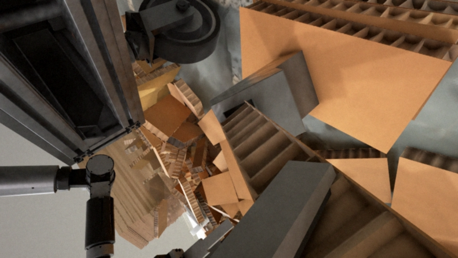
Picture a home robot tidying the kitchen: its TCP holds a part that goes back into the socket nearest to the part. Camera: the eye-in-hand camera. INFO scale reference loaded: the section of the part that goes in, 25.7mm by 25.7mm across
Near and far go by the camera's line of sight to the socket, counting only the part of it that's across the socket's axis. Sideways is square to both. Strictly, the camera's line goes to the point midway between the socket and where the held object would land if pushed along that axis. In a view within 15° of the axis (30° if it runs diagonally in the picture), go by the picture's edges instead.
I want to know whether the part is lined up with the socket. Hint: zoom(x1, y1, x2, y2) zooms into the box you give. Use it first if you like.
zoom(190, 60, 330, 200)
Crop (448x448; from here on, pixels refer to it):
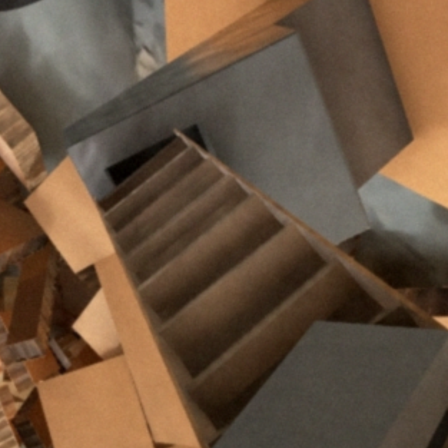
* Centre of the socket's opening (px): (174, 191)
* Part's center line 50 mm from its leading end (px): (224, 276)
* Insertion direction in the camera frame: [-0.10, -0.33, 0.94]
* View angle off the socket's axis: 20 deg
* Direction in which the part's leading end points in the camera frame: [-0.16, -0.29, 0.94]
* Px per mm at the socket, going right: 4.0
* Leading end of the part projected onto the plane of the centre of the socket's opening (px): (162, 196)

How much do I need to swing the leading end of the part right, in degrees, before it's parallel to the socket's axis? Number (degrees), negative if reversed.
4

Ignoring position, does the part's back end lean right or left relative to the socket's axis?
Right

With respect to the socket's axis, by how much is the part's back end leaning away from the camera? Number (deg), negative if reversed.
-1

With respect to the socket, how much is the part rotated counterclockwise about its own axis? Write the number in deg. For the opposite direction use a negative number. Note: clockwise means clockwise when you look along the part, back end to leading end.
12

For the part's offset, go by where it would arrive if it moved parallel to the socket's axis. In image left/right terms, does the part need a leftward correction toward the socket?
No
